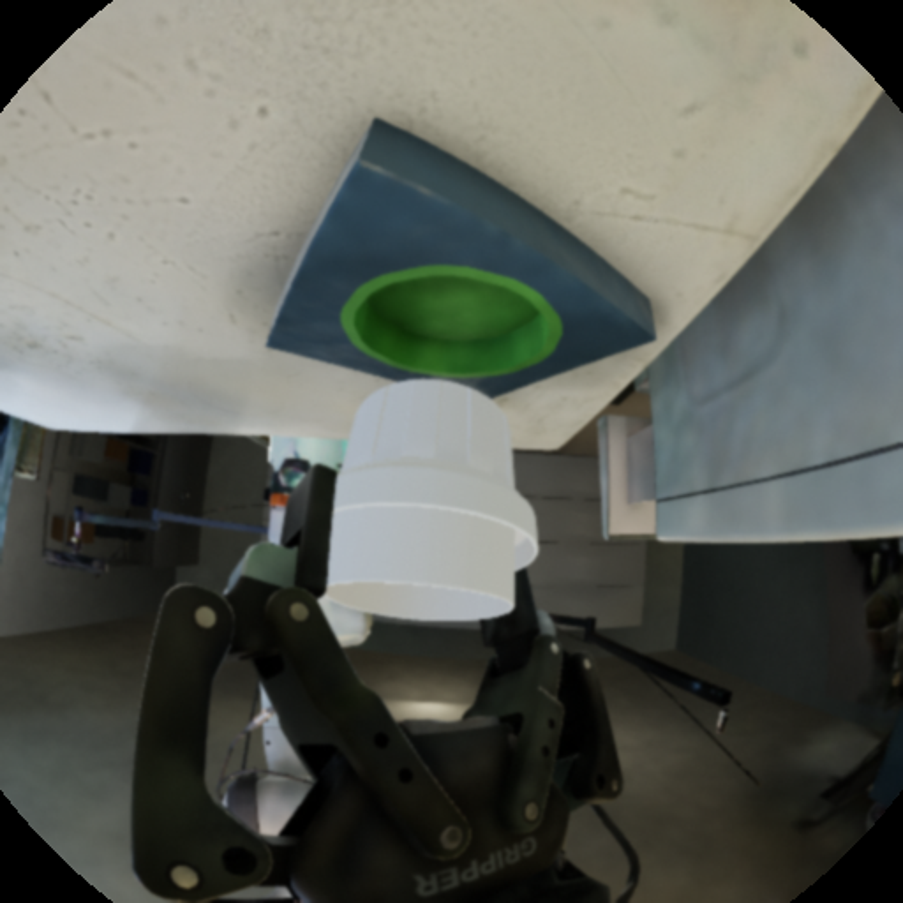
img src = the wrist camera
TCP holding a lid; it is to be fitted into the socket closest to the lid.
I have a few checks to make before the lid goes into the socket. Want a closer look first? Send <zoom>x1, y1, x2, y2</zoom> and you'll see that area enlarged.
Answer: <zoom>280, 80, 800, 600</zoom>
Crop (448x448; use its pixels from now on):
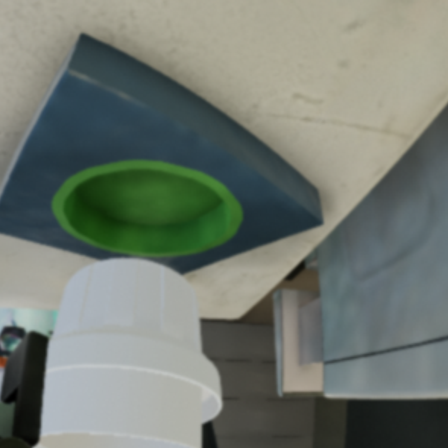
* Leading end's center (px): (130, 302)
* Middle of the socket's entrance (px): (146, 220)
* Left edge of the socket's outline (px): (64, 215)
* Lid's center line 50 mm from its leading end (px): (120, 413)
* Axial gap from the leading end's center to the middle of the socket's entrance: 23.4 mm
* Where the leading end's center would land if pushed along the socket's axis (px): (134, 253)
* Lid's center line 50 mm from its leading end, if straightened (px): (122, 418)

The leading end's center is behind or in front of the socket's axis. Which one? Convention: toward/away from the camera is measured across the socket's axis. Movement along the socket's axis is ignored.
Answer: Behind

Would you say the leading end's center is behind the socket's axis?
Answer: Yes

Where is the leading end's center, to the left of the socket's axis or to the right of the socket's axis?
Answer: Left

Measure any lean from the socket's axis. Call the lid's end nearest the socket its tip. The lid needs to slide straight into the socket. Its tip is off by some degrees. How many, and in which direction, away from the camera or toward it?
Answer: 21 degrees, away from the camera.

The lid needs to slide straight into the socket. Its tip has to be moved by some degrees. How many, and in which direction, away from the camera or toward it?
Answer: 21 degrees, toward the camera.
